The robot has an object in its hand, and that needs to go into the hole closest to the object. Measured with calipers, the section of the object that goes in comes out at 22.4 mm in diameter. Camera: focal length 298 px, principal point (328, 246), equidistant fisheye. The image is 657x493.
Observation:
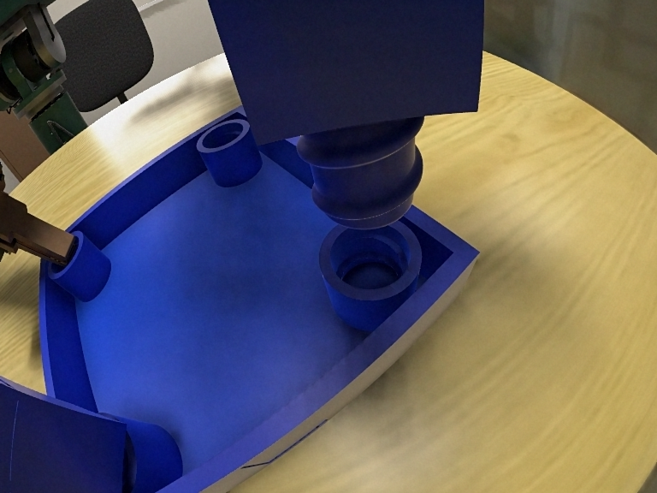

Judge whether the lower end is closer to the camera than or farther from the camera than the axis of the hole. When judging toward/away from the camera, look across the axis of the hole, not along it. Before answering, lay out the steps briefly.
Lower end at (365, 196), hole at (370, 253)
Gap along the axis ≈ 29.6 mm
Pushed straight in, it lands at (370, 268)
Its miss has a component of 14.9 px closer to the camera
Scale that way ≈ 2.82 px/mm
Offset = 14.9 / 2.82 = 5.3 mm
Answer: Closer
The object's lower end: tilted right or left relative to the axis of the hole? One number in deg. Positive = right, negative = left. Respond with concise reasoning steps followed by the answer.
Lower end at (365, 196)
30 mm back along its center line: (348, 57)
If it were straight, that would be at (352, 60)
The difference has a component of 4.3 px left
At about 6.48 px/mm, that's 4.3 / 6.48 = 0.7 mm
Its back end leans asin(0.7 / 30) = 1° that way, so its lower end points right
Answer: 1
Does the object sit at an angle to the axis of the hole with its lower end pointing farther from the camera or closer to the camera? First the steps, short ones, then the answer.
If it were straight, the object would be seen about 45° from end-on
It's seen about 49° from end-on
Its back end leans 49 - 45 = 4° farther from the camera, so its lower end points closer to the camera
Answer: Closer
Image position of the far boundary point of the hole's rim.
(368, 222)
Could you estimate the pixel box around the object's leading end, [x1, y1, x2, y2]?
[319, 168, 413, 231]
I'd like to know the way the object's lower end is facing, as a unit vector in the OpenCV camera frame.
[0.16, 0.63, 0.76]
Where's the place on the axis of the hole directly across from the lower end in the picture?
(365, 179)
